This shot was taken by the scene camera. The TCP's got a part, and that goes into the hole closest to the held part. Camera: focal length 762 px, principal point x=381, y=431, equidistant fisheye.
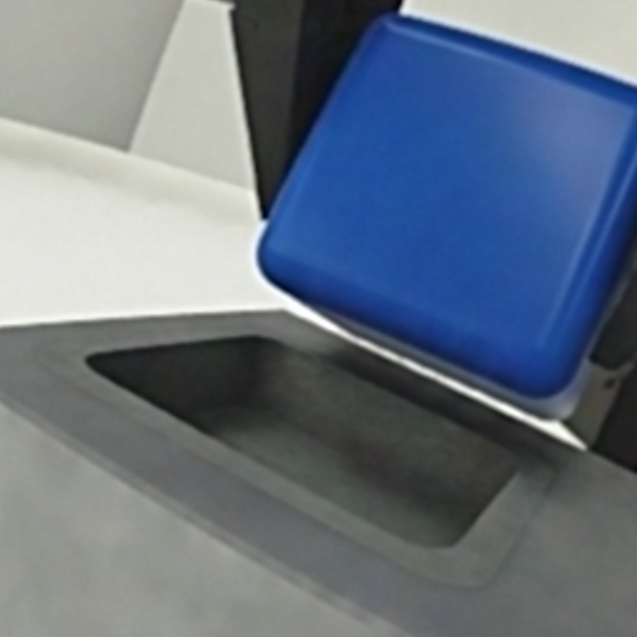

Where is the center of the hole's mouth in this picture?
x=327, y=414
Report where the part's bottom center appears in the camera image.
x=421, y=360
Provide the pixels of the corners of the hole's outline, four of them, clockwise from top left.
x=65, y=356, x=265, y=333, x=528, y=458, x=442, y=561
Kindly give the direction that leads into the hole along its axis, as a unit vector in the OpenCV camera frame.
[-0.36, 0.89, 0.29]
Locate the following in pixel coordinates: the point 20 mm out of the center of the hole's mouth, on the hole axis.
x=392, y=245
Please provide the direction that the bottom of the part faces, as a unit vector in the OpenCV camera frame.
[-0.42, 0.91, 0.05]
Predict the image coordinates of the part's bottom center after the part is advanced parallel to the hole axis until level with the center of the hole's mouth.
x=404, y=400
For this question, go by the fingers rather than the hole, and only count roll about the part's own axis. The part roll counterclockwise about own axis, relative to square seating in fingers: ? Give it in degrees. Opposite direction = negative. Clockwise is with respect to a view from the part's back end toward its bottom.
-1
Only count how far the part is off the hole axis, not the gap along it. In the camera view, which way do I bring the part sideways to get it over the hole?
To the left
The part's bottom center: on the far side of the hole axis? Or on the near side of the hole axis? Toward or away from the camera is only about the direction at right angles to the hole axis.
Far side
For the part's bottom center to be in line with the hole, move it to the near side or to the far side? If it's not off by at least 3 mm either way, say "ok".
Near side
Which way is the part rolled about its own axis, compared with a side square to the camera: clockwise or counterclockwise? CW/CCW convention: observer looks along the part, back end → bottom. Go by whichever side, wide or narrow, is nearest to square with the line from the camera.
Clockwise
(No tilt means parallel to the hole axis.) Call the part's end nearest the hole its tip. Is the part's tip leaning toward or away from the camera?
It's leaning toward the camera.
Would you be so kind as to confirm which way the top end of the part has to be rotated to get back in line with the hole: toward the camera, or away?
Toward
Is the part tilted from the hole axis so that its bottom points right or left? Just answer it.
Left
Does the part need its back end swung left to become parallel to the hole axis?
Yes
